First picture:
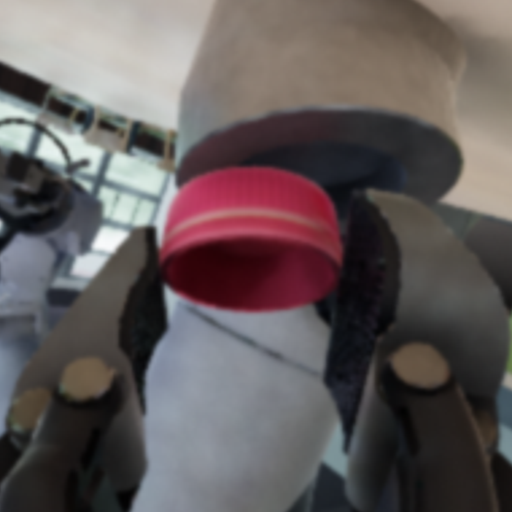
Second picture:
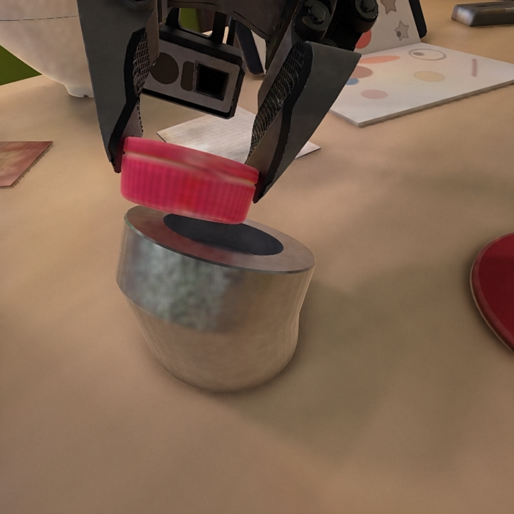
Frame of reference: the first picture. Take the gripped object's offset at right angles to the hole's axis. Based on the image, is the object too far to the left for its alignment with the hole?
Yes
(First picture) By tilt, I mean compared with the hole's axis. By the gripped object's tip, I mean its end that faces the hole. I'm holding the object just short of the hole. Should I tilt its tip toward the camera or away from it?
Toward the camera.
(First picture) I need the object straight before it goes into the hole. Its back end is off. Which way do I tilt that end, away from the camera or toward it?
Away from the camera.
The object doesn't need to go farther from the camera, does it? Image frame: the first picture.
No, it doesn't.
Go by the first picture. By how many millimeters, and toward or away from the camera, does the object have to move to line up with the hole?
3 mm toward the camera.
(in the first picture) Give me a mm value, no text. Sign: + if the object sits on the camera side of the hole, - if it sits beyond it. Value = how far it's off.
-3
